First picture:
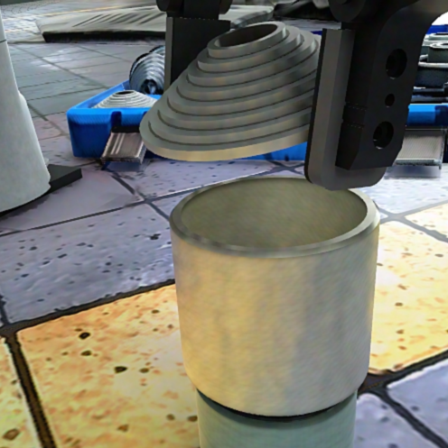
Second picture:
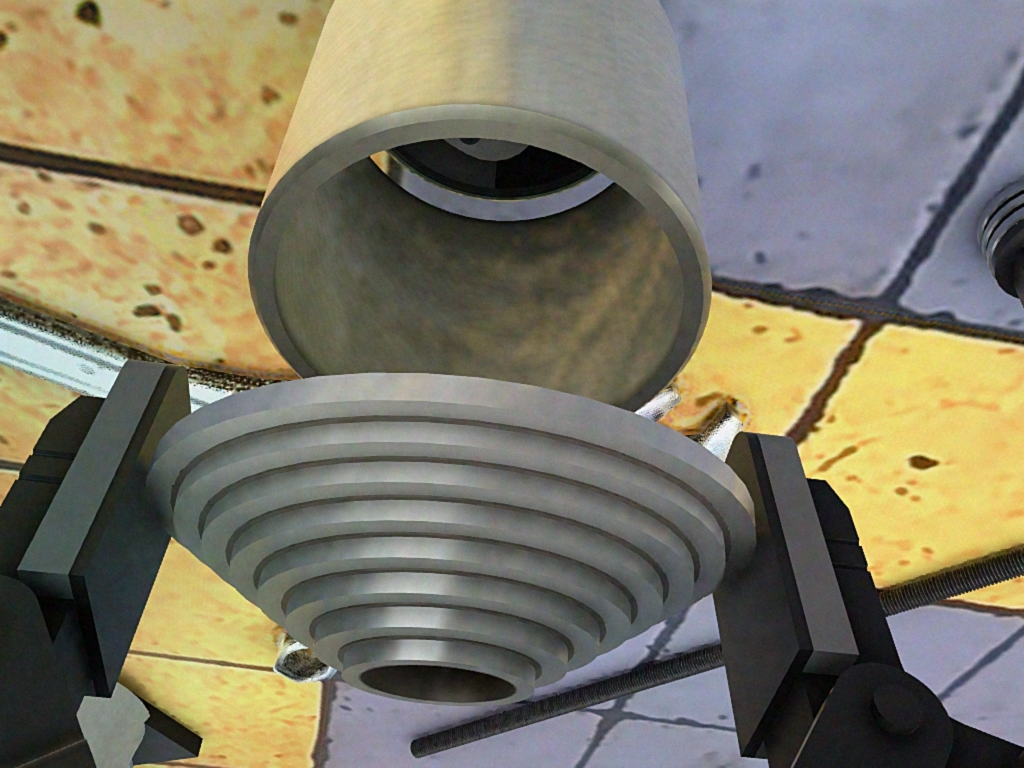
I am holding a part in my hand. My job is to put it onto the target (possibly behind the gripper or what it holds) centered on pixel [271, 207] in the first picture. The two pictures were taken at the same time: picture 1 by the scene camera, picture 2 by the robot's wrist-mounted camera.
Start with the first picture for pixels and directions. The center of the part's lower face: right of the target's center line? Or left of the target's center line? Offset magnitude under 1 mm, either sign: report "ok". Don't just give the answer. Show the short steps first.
Leading end at (259, 104), target at (271, 207)
Gap along the axis ≈ 34.9 mm
Pushed straight on, it lands at (262, 209)
Its miss has a component of 9.5 px left
Scale that way ≈ 3.03 px/mm
Offset = 9.5 / 3.03 = 3.1 mm
Answer: Left
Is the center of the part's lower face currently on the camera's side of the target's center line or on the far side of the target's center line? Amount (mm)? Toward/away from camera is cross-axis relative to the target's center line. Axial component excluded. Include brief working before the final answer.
The first picture: leading end at (259, 104), target at (271, 207)
The second picture: leading end at (454, 518), target at (478, 312)
Let g be the gap along the axis, d the offset away from the first picture's camera, and s the offset to the right in the first picture
s ≈ -3.1 mm
In the first picture it looks 31.7 mm out along the axis: 0.93 g + 0.38 d = 31.7
In the second picture it looks -0.6 mm across the axis (right is positive): -0.8 d + 0.6 s = -0.6
Solving: g = 34.7 mm, d = -1.6 mm
Answer: 1.6 mm to the camera's side
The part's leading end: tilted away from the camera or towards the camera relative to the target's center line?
Away
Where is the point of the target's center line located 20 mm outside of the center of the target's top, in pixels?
(270, 149)
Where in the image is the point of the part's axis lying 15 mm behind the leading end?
(249, 55)
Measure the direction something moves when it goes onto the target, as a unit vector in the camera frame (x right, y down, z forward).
[0.08, 0.89, 0.45]
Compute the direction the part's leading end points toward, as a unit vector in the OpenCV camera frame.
[0.27, 0.81, 0.53]
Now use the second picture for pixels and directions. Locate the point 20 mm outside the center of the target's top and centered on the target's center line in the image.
(469, 413)
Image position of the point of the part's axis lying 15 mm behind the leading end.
(443, 634)
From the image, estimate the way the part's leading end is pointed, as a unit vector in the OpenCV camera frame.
[0.06, -0.87, 0.50]
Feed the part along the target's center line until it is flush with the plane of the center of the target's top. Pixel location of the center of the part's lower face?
(473, 328)
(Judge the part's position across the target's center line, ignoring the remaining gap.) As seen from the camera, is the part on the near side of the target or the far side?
far
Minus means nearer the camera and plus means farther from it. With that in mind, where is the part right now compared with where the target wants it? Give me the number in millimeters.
+3.5 mm
